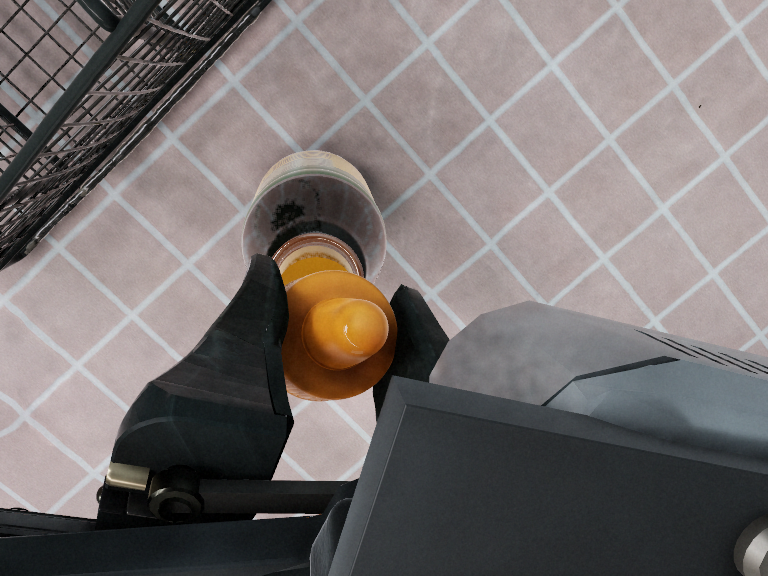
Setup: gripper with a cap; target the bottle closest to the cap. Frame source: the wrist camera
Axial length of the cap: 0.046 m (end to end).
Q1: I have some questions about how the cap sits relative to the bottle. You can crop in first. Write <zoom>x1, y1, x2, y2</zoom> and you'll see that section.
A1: <zoom>200, 170, 550, 520</zoom>
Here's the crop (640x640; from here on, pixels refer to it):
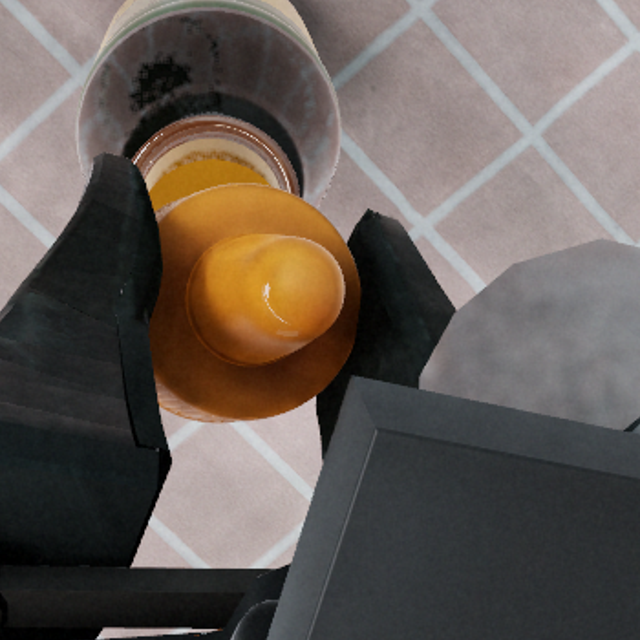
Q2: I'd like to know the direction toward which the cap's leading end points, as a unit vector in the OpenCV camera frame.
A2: [-0.27, 0.11, 0.96]
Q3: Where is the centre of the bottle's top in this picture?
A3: (212,234)
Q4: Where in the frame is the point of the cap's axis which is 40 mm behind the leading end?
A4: (287,291)
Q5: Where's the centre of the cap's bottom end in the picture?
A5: (219,307)
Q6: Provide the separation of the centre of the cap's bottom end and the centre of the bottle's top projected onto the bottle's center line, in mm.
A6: 39 mm
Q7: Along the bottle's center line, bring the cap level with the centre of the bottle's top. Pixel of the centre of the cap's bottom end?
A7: (216,224)
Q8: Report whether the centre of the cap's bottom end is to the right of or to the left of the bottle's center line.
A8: Right
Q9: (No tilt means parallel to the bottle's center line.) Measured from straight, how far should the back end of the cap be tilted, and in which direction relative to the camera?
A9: 22.4°, away from the camera
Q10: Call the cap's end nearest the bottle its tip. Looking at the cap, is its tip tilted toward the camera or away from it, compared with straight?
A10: away
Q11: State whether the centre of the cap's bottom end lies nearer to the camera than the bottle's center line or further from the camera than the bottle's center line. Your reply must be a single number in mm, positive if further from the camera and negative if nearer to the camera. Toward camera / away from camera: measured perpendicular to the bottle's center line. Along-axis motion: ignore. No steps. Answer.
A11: -2
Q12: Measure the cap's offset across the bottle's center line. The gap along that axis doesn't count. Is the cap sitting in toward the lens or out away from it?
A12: in
